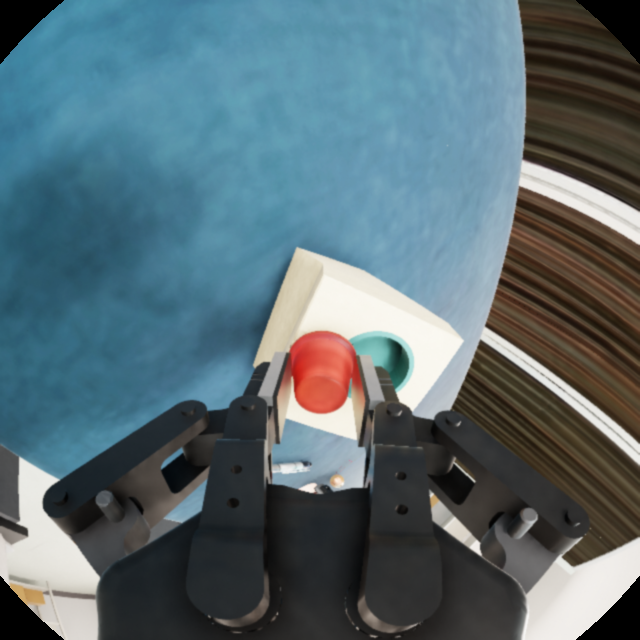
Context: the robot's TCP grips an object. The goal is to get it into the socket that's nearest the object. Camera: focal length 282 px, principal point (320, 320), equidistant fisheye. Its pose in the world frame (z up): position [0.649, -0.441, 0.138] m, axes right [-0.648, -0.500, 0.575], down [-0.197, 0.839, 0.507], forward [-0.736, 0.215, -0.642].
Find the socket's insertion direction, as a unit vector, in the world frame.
[-0.60, -0.14, -0.79]

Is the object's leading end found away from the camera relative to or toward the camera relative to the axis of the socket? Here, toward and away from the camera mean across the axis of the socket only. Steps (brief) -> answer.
Leading end at (322, 361), socket at (373, 369)
Gap along the axis ≈ 1.8 mm
Pushed straight in, it lands at (322, 359)
Its miss has a component of 17.5 px toward the camera
Scale that way ≈ 1.68 px/mm
Offset = 17.5 / 1.68 = 10.4 mm
Answer: toward

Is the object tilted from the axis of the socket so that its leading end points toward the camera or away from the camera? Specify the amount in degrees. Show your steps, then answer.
Leading end at (322, 361)
20 mm back along its center line: (321, 387)
If it were straight, that would be at (322, 386)
The difference has a component of 0.7 px away from the camera
At about 1.88 px/mm, that's 0.7 / 1.88 = 0.4 mm
Its tail end leans asin(0.4 / 20) = 1° that way, so its leading end points toward the camera
Answer: toward, 1°

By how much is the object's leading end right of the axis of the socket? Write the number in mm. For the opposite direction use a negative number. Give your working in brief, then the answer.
Leading end at (322, 361), socket at (373, 369)
Gap along the axis ≈ 1.8 mm
Pushed straight in, it lands at (322, 359)
Its miss has a component of 49.2 px left
Scale that way ≈ 2.02 px/mm
Offset = 49.2 / 2.02 = 24.4 mm
Answer: -24.4

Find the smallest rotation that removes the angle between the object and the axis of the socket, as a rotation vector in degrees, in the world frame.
[1, 0, -1]

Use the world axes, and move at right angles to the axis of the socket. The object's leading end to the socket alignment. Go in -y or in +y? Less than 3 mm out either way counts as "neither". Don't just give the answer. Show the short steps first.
Move right ≈ 24.4 mm, along [-0.55, -0.64, 0.54]
Move away from the camera ≈ 10.4 mm, along [-0.58, 0.76, 0.30]
y: 24.4 × -0.64 + 10.4 × 0.76 = -7.7 mm
Answer: -y

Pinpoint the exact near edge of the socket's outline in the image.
(370, 336)

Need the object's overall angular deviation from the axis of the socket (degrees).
2°
